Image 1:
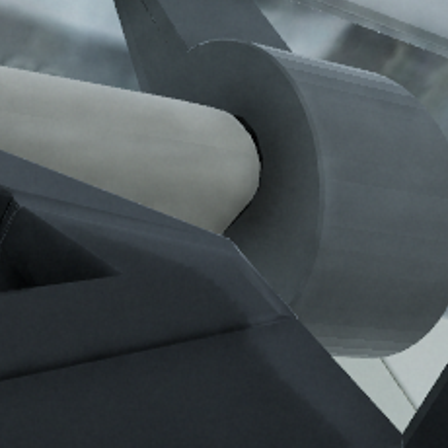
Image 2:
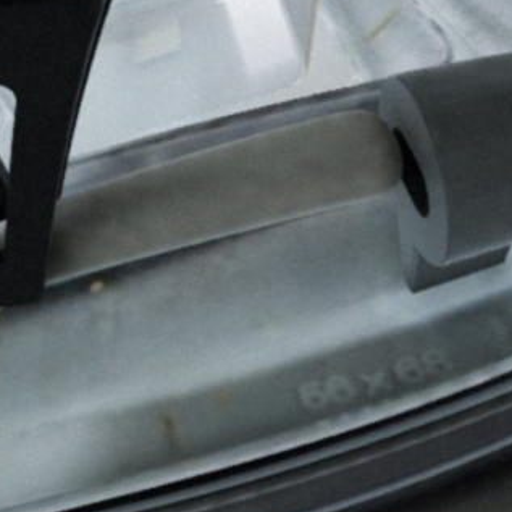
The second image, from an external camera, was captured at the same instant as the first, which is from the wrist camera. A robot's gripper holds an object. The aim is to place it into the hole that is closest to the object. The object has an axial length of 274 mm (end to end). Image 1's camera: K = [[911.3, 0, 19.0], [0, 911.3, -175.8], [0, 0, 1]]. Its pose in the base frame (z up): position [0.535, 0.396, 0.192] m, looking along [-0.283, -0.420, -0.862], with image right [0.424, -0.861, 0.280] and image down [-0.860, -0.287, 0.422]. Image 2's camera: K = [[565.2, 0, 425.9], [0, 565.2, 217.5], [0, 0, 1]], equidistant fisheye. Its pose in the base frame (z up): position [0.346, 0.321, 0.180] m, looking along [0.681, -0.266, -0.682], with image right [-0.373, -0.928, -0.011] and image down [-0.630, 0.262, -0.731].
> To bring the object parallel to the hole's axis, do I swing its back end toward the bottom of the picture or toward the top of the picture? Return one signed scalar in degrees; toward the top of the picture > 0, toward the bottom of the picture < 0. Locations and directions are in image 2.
0.9

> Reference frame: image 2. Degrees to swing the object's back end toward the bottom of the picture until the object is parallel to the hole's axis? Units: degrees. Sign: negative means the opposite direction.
-0.9

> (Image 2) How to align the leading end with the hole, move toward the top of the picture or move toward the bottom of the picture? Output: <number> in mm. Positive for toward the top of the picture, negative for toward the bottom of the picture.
-7.3

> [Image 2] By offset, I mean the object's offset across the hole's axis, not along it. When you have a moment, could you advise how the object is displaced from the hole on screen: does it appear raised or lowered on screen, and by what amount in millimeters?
Raised, 7.3 mm
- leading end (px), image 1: (230, 186)
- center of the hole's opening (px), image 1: (211, 183)
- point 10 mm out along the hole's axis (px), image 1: (165, 176)
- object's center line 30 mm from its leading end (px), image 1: (77, 162)
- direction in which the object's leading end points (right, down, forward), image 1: [0.87, 0.29, 0.41]
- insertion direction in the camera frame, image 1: [0.86, 0.29, 0.42]
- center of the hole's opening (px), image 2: (409, 171)
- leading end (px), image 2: (394, 145)
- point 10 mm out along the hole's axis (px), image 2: (371, 181)
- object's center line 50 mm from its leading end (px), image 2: (200, 199)
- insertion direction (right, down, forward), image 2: [0.93, -0.26, 0.27]
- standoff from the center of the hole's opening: 2.0 mm
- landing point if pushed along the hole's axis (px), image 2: (402, 144)
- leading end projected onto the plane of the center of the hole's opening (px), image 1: (240, 188)

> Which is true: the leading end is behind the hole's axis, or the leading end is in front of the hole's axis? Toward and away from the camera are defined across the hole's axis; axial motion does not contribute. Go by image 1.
in front

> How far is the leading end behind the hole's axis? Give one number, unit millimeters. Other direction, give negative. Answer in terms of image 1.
-7.3
